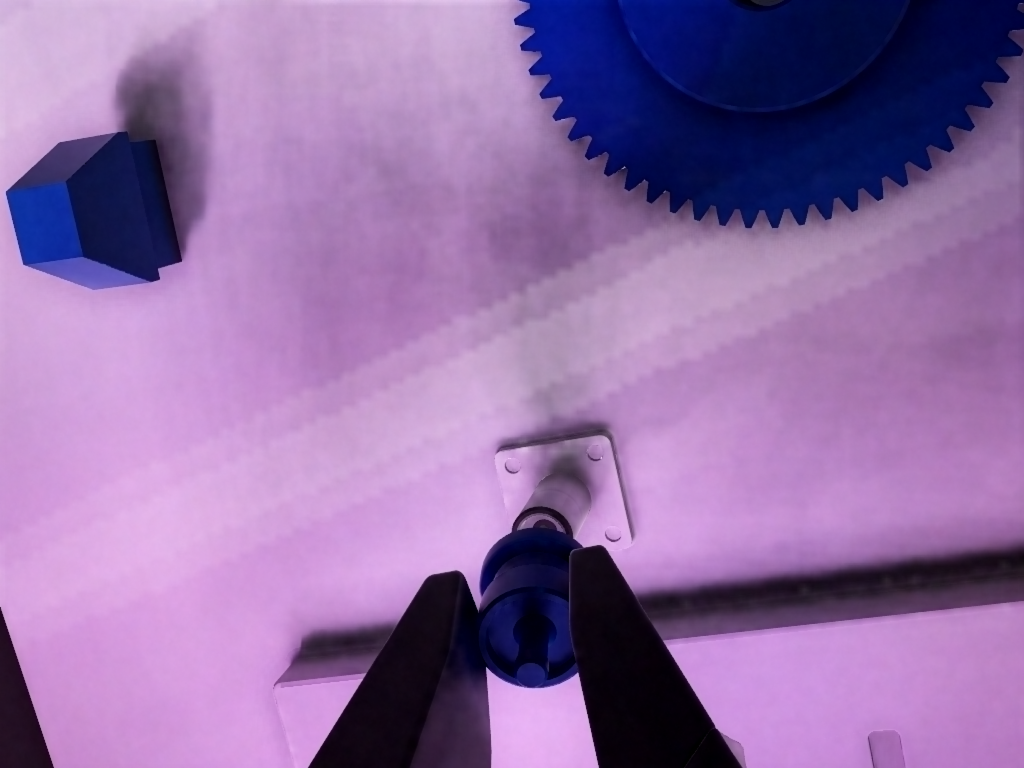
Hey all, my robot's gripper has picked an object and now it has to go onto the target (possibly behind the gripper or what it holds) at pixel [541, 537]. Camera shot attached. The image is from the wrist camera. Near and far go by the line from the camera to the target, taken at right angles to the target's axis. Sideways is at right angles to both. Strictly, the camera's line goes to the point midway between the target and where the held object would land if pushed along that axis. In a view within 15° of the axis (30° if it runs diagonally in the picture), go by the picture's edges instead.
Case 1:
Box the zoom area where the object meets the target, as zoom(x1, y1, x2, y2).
zoom(400, 470, 630, 700)
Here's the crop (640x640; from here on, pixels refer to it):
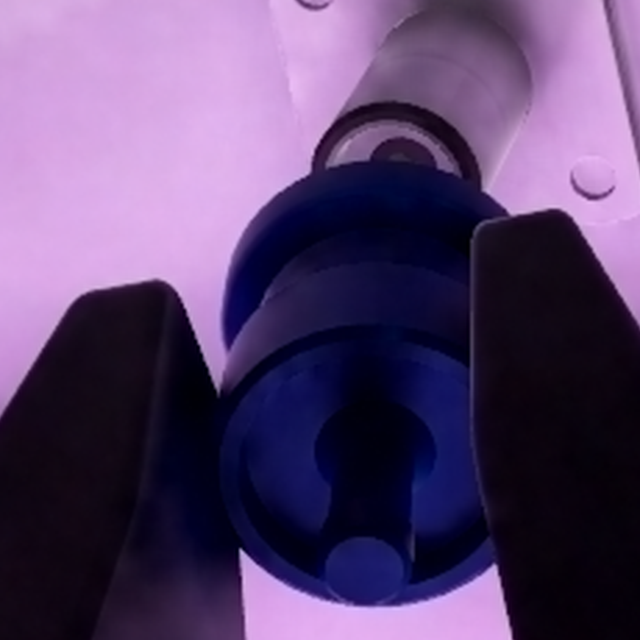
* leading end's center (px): (385, 295)
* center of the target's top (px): (393, 188)
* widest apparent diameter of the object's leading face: 321 px
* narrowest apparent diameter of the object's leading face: 278 px
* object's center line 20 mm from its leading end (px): (368, 539)
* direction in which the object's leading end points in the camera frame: [0.06, -0.34, 0.94]
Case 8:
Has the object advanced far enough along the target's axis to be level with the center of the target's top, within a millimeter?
no
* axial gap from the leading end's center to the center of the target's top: 8 mm
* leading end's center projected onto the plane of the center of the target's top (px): (420, 228)
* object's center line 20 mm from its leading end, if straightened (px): (281, 493)
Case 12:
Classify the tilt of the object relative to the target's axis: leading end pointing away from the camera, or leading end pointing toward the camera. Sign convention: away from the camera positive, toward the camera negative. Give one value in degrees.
0
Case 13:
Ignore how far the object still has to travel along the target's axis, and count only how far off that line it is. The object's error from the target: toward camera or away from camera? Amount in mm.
Away from camera, 1 mm.
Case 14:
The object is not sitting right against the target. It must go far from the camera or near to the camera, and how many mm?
Near to the camera, by 1 mm.
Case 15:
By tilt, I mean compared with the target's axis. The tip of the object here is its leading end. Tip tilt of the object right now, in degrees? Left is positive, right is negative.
+11°
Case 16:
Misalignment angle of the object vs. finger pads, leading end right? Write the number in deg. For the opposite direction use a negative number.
-1
